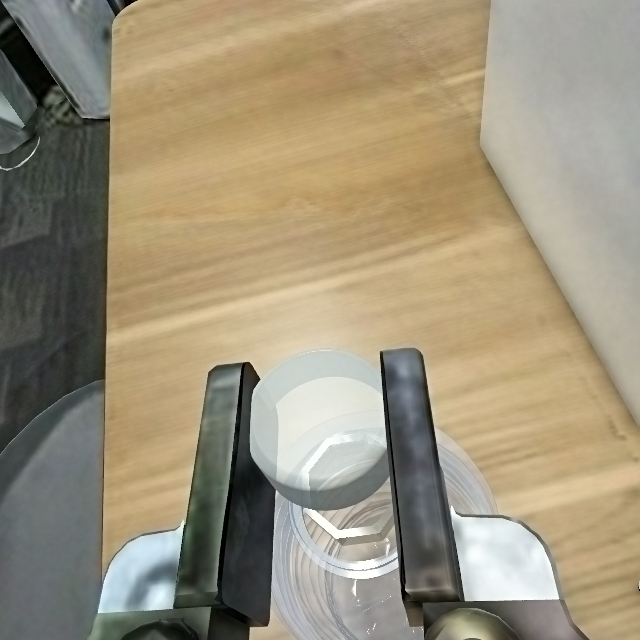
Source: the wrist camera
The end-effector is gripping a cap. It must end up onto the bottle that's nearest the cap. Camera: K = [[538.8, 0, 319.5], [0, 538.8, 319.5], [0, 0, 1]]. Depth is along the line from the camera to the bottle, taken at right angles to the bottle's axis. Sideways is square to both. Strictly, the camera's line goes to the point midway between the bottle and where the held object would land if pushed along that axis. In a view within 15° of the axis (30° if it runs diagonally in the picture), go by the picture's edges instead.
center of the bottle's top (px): (351, 483)
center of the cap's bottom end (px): (328, 438)
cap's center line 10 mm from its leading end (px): (318, 413)
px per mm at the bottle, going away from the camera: 5.3
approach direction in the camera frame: [0.18, 0.52, 0.83]
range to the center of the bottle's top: 10.6 cm
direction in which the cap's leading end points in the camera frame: [0.18, 0.59, 0.79]
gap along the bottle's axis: 11 mm
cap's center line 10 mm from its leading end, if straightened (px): (318, 417)
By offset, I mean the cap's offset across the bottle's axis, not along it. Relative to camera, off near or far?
Far
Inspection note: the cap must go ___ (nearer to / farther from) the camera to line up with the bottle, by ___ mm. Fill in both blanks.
Nearer to, 6 mm
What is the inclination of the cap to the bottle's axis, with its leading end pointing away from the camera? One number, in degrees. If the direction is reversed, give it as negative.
-4
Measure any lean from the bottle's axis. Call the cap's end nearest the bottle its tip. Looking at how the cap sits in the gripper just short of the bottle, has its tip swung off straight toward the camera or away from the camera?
Its tip has swung 4° toward the camera.
